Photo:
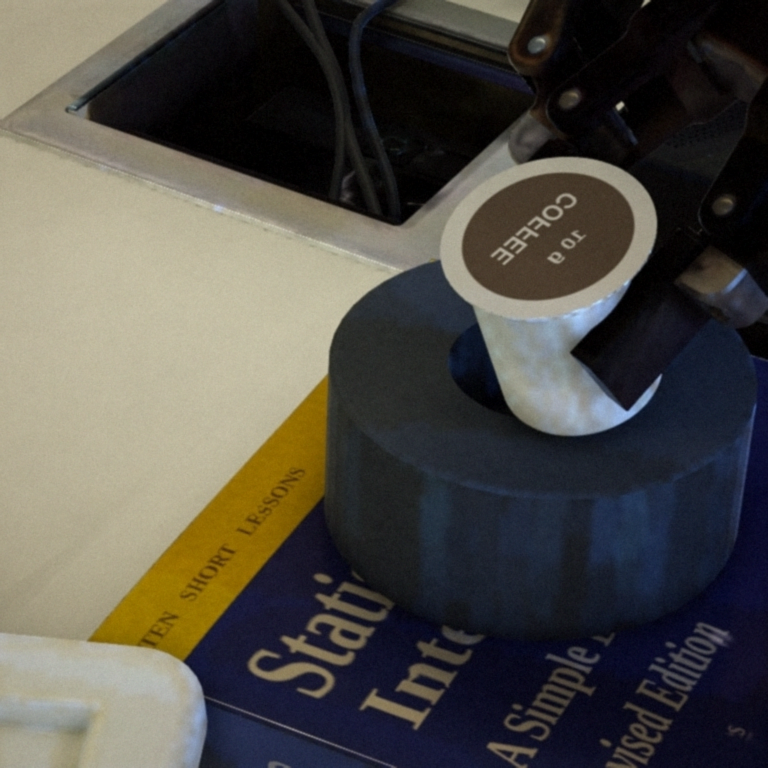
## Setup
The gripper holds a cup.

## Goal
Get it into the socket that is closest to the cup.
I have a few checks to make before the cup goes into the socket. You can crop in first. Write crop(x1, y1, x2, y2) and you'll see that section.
crop(250, 130, 710, 590)
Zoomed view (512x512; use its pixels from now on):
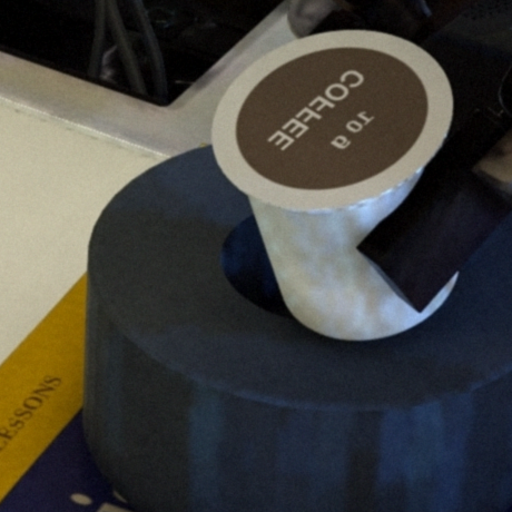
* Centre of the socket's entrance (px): [326, 261]
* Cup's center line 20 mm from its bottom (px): [354, 208]
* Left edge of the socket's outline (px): [220, 251]
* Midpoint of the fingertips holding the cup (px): [310, 225]
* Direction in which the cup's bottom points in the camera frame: [0.21, 0.65, 0.73]
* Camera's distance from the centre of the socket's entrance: 65.7 cm
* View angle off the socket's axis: 54.7°
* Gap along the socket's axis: 6.7 mm
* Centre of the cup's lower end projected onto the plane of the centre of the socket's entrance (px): [367, 299]
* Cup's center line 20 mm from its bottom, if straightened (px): [378, 193]
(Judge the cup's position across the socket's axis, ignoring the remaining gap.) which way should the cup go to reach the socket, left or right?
left
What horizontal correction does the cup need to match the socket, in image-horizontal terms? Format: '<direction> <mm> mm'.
left 9.4 mm
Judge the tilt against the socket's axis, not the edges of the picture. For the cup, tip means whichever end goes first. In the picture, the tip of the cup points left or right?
right
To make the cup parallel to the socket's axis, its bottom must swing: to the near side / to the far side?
Near side
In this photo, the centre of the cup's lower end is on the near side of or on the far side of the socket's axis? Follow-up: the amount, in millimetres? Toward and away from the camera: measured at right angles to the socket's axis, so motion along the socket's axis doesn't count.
Near side, 12.4 mm
